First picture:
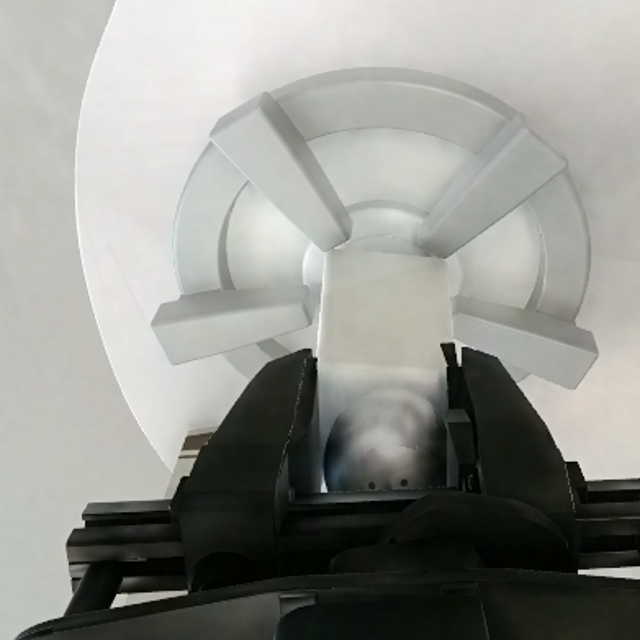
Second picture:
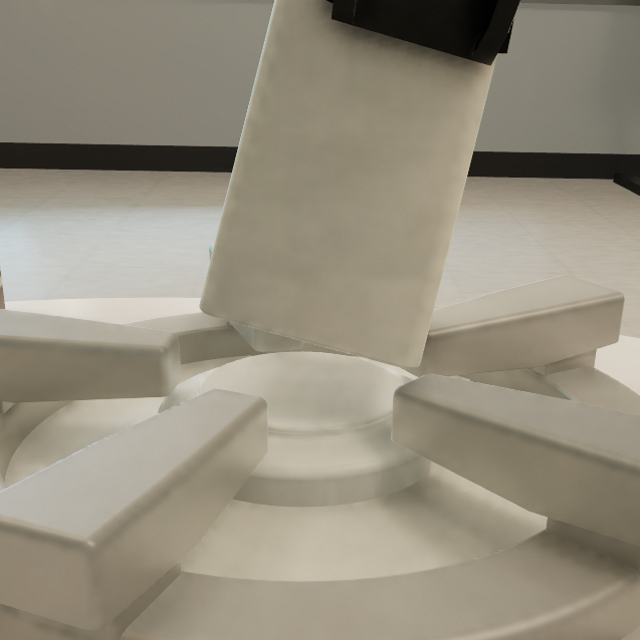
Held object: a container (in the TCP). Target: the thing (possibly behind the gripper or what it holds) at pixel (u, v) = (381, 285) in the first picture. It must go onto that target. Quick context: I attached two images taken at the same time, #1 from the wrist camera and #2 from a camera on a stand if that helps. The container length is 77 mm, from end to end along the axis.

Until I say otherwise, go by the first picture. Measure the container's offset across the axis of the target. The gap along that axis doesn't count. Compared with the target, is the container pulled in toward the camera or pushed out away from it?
Pulled in
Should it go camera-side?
No.
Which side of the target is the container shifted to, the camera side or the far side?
The camera side, 3 mm.
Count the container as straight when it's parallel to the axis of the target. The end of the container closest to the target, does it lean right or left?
It leans left.
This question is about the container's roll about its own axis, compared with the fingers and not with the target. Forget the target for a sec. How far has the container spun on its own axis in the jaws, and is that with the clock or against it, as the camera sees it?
7.0 degrees with the clock
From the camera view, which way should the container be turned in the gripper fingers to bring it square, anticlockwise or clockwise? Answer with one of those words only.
anticlockwise
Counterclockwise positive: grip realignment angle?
+7.0°
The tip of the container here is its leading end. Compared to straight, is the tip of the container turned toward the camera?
No
